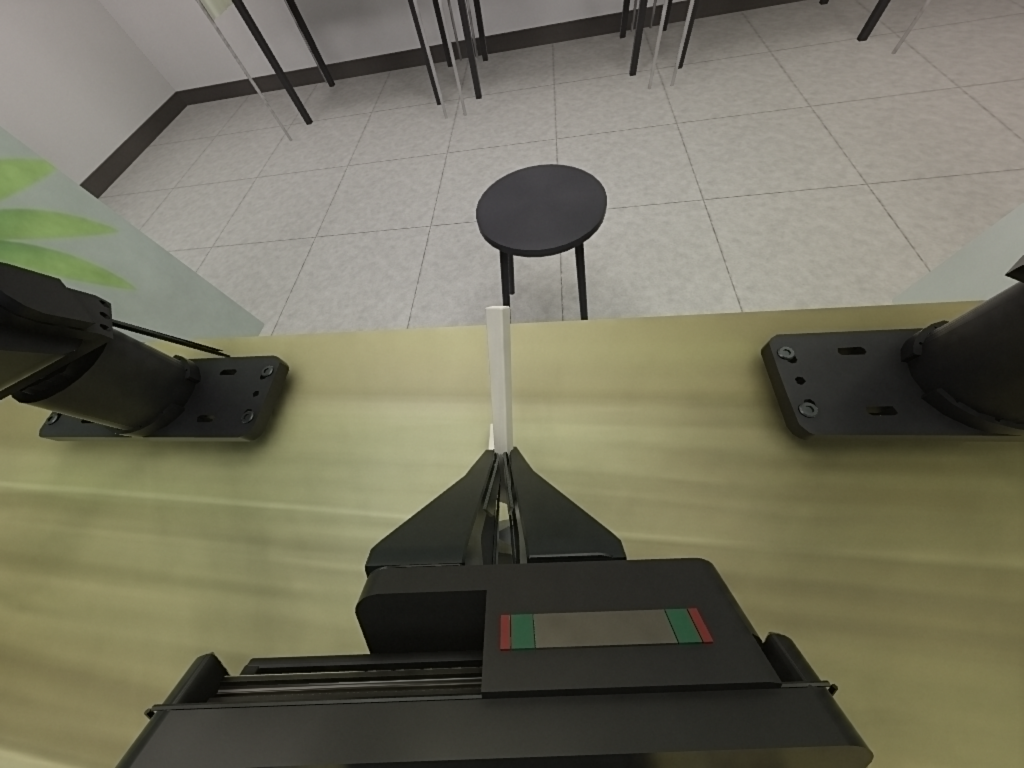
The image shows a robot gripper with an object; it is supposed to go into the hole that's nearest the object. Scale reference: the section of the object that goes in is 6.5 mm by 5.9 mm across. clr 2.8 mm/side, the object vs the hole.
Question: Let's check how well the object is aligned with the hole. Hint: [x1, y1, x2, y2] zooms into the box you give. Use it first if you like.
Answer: [450, 450, 550, 550]
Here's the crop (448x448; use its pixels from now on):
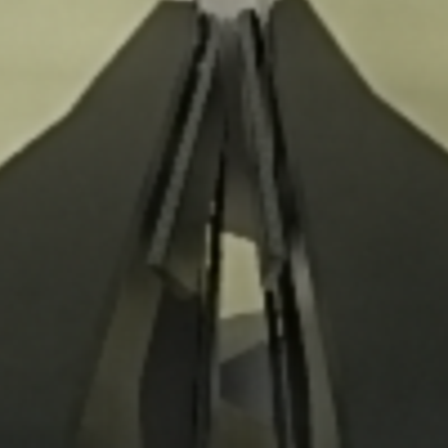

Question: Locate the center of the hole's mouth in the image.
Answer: (277, 379)

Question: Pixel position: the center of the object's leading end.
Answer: (251, 222)

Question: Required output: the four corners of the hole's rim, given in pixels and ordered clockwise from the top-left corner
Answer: (190, 379), (278, 332), (364, 378), (276, 432)

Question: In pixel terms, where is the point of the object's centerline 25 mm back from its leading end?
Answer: (241, 7)

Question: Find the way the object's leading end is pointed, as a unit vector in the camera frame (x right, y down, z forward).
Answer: [0.03, 0.94, 0.33]

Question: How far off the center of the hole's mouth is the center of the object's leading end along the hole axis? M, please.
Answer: 0.010 m

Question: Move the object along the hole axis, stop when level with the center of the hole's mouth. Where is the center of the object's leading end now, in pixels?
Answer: (255, 320)

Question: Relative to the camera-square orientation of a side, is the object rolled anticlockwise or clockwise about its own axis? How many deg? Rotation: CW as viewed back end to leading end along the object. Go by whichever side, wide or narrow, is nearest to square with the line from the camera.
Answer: Clockwise, 30.1°

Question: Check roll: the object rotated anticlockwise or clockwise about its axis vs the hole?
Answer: Anticlockwise

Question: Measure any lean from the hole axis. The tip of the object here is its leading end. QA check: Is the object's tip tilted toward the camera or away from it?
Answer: The tip is tilted 13.5° away from the camera.

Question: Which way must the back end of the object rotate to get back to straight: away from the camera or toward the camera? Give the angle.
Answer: Away from the camera, 13.5°

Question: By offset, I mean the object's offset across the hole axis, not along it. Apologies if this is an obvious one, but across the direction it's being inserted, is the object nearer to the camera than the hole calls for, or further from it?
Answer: further

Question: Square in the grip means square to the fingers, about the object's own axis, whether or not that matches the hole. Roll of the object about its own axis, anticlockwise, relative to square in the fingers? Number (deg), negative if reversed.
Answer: -28.2
